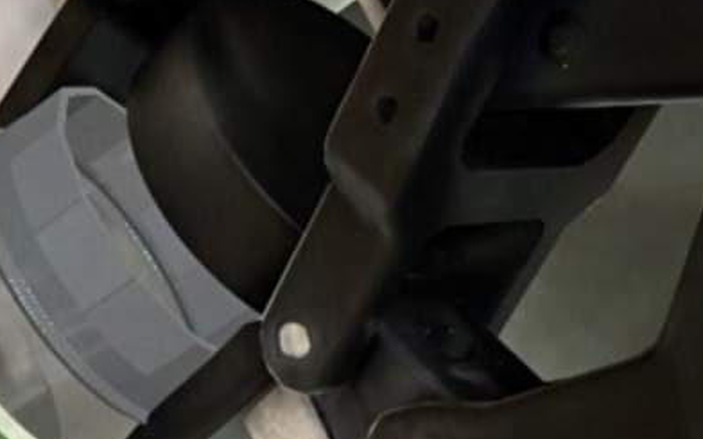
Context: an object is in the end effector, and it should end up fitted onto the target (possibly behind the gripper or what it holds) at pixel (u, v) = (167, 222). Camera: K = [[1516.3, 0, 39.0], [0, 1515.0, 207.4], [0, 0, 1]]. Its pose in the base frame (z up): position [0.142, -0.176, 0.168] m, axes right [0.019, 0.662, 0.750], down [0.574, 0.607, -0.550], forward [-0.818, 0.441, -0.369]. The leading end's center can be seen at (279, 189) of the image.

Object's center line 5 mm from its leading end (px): (302, 167)
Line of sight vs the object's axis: 58.6°
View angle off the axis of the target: 72.0°
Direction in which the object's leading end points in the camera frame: [-0.53, 0.58, 0.62]
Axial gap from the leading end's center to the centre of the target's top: 12.3 mm
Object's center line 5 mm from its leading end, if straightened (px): (309, 168)
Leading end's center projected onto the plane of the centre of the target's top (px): (207, 238)
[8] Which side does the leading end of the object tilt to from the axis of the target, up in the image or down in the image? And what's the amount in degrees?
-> Down, 7.5°
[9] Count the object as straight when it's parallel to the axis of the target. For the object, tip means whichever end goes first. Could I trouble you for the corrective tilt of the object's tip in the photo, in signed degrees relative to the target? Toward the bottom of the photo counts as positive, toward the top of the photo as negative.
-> -7.5°
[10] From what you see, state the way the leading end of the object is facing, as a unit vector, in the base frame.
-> [-0.18, 0.27, -0.94]
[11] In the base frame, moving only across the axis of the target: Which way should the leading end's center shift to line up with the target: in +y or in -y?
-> -y
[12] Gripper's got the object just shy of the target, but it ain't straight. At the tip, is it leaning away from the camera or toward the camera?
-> Away
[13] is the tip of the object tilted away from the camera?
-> yes
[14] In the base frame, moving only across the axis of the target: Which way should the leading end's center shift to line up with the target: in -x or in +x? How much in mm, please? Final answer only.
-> +x, 6.0 mm
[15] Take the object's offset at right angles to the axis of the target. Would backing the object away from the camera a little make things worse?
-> Yes
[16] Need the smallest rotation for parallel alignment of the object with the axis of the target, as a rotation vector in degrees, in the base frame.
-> [-16, -11, 0]
